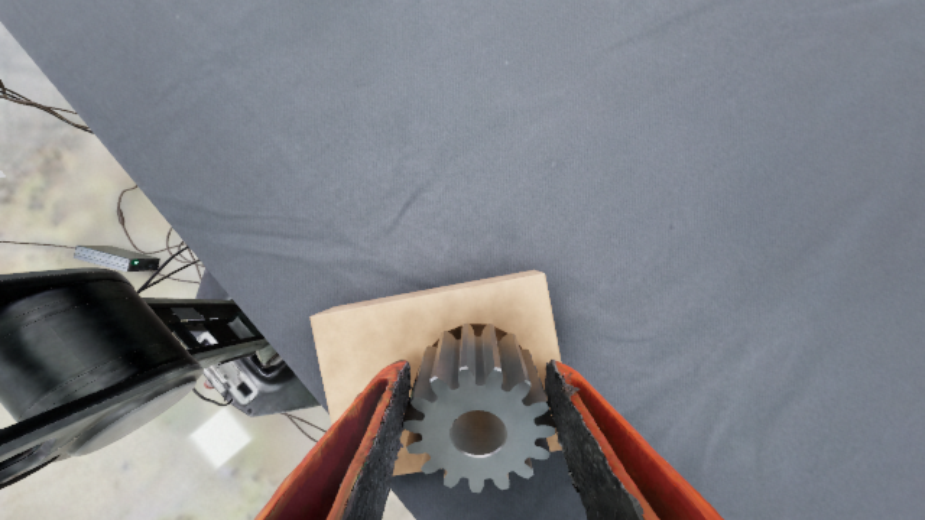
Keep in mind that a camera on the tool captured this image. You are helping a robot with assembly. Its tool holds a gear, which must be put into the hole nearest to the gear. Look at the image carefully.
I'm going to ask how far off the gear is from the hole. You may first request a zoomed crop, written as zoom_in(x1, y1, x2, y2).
zoom_in(300, 210, 570, 480)
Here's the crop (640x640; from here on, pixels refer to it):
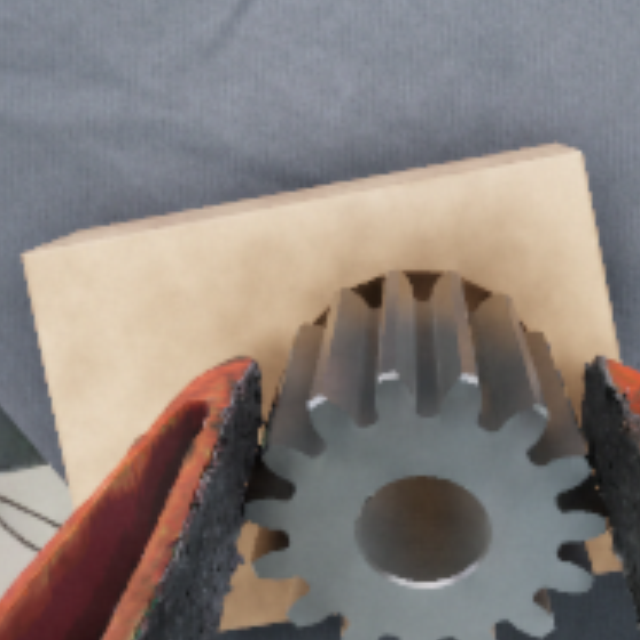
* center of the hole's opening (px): (418,398)
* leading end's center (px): (419,392)
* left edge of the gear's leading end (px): (281,393)
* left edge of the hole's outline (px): (288,399)
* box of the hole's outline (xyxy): [289, 270, 549, 524]
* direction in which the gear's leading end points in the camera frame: [0.03, -0.24, 0.97]
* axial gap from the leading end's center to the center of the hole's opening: 10.1 mm
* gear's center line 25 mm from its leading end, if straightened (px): (421,490)
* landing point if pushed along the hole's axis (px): (418,365)
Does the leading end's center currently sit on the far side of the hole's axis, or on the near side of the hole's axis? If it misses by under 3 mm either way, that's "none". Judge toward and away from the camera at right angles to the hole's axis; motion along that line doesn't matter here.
near side
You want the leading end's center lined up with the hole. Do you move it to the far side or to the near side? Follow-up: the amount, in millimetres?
far side, 5.6 mm
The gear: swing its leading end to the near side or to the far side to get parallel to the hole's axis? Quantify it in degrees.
far side, 12°
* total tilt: 12°
